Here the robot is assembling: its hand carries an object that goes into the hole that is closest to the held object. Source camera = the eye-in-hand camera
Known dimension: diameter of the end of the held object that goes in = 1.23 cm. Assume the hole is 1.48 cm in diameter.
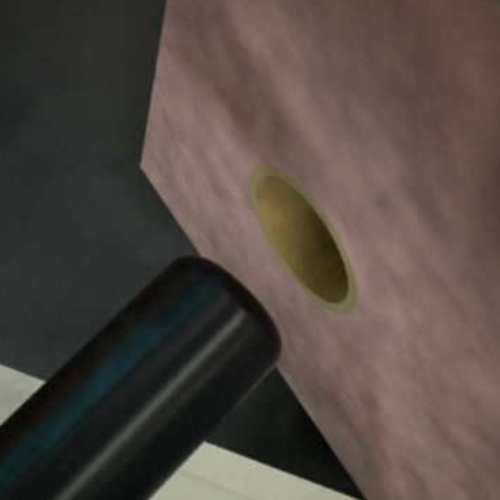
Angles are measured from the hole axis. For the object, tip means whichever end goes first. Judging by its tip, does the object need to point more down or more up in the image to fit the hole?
down

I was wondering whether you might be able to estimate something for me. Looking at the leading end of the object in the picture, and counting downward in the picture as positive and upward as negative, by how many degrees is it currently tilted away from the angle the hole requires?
-12°

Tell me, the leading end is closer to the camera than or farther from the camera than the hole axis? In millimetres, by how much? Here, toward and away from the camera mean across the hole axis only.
Closer, 10 mm

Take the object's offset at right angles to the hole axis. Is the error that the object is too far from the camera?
No
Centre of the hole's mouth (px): (300, 240)
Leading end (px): (238, 298)
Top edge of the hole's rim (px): (260, 177)
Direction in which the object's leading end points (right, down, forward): [0.68, -0.66, 0.30]
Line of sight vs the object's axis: 76°

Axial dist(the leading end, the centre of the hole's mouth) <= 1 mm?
No
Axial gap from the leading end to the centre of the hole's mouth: 12 mm
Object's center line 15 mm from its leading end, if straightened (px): (85, 396)
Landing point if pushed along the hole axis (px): (343, 230)
